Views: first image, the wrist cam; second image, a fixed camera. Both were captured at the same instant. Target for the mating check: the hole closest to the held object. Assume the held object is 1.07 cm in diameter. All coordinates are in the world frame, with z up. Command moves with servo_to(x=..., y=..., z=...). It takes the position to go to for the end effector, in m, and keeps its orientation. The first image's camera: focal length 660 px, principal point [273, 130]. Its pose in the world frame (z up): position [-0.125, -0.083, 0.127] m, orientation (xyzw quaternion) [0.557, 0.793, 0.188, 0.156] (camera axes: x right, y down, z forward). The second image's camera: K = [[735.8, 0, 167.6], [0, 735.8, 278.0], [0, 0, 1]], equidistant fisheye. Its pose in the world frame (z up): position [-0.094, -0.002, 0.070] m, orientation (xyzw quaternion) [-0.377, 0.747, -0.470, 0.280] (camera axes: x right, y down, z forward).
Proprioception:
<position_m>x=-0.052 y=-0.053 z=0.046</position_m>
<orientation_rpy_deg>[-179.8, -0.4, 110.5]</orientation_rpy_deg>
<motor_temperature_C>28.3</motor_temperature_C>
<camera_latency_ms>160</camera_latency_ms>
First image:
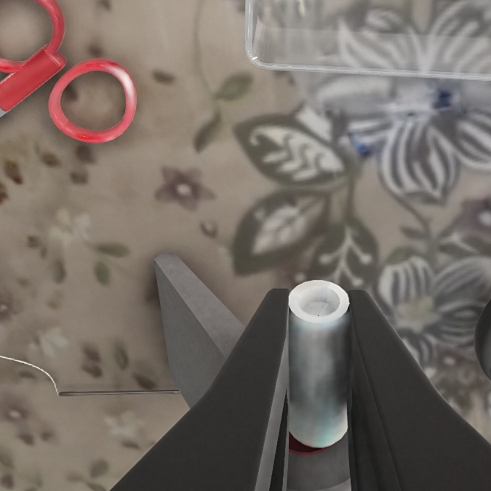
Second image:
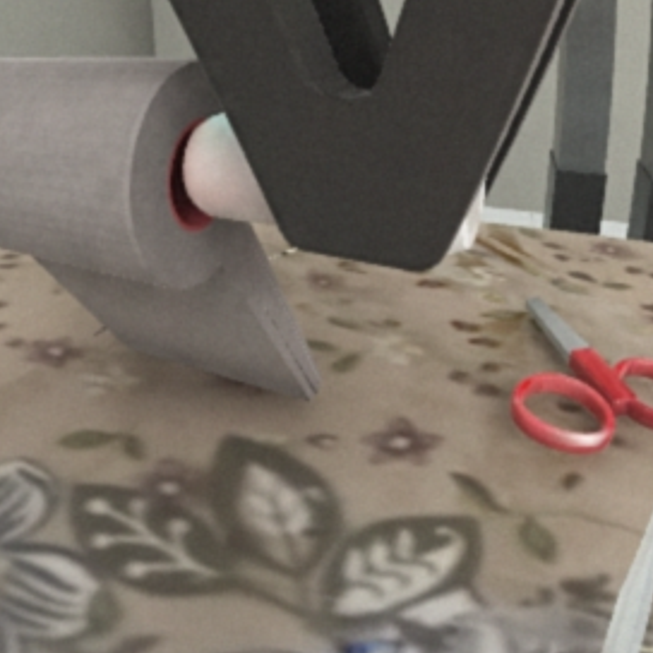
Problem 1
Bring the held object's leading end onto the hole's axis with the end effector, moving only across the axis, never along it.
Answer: servo_to(x=-0.051, y=-0.055, z=0.044)
